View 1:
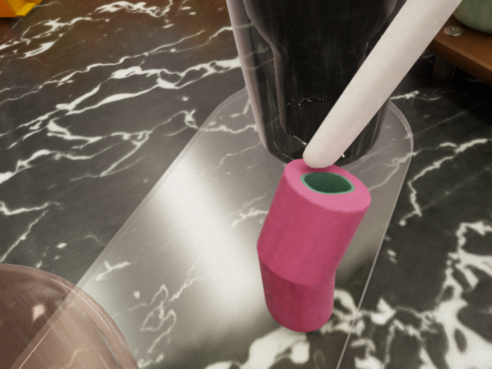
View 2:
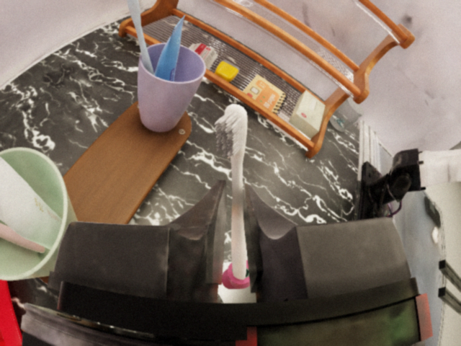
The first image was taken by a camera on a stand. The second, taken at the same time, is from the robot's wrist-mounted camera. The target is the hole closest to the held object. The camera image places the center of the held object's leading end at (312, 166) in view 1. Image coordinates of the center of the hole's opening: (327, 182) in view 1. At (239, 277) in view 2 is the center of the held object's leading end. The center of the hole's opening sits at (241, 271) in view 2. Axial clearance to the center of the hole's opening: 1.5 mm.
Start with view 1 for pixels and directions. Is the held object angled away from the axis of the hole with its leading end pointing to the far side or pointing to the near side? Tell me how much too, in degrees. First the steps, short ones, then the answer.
If it were straight, the held object would be seen about 64° from end-on
It's seen about 60° from end-on
Its back end leans 64 - 60 = 4° to the near side, so its leading end points to the far side
Answer: 4° to the far side
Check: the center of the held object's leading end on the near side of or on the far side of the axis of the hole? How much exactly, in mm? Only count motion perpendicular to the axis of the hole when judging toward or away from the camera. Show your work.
View 1: leading end at (312, 166), hole at (327, 182)
View 2: leading end at (239, 277), hole at (241, 271)
Let g be the gap along the axis, d the offset away from view 1's camera, and s the offset to the right in view 1
s ≈ -6.4 mm
In view 1 it looks 3.0 mm out along the axis: 0.89 g + 0.46 d + 0.01 s = 3.0
In view 2 it looks -2.1 mm across the axis (right is positive): -0.96 d - 0.27 s = -2.1
Solving: g = 1.4 mm, d = 4.0 mm
Answer: 4.0 mm to the far side
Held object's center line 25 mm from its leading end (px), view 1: (357, 105)
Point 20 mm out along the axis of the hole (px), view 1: (352, 127)
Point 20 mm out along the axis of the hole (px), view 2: (240, 266)
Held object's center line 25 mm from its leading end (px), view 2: (239, 266)
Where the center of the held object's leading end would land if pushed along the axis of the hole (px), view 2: (239, 277)
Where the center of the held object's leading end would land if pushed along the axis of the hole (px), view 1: (311, 170)
